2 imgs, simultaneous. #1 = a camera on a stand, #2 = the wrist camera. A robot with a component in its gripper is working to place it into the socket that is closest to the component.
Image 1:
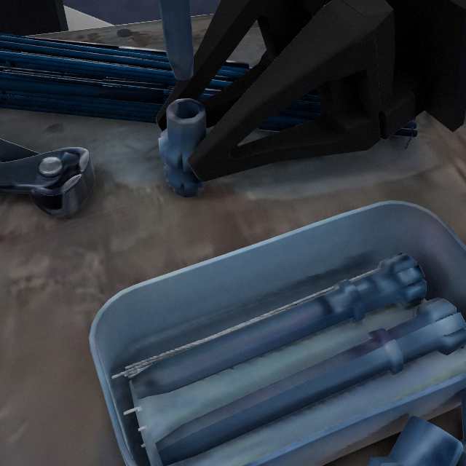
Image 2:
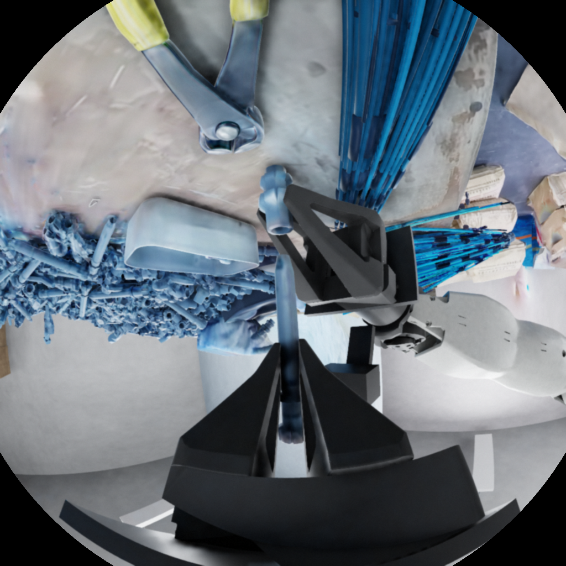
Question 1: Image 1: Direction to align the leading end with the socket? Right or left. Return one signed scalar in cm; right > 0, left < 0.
0.05
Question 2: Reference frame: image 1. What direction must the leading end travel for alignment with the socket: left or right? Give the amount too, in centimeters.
Right, 0.05 cm
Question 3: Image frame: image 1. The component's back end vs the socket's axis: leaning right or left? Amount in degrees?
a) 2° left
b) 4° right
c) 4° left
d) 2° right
c
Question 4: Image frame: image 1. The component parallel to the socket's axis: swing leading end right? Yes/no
No
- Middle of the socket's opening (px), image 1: (185, 109)
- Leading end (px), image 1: (183, 74)
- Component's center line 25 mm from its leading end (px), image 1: (176, 8)
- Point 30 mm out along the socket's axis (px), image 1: (184, 38)
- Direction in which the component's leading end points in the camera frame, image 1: [0.02, 0.62, 0.78]
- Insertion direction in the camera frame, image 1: [-0.05, 0.63, 0.78]
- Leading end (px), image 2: (282, 256)
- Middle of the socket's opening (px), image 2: (280, 230)
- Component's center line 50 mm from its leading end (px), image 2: (289, 350)
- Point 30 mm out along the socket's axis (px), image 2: (285, 282)
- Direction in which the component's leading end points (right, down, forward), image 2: [-0.07, -0.97, 0.21]
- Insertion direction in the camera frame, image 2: [-0.09, -0.98, 0.15]
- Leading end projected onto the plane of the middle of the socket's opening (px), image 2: (280, 230)
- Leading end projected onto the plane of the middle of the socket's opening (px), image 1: (184, 109)
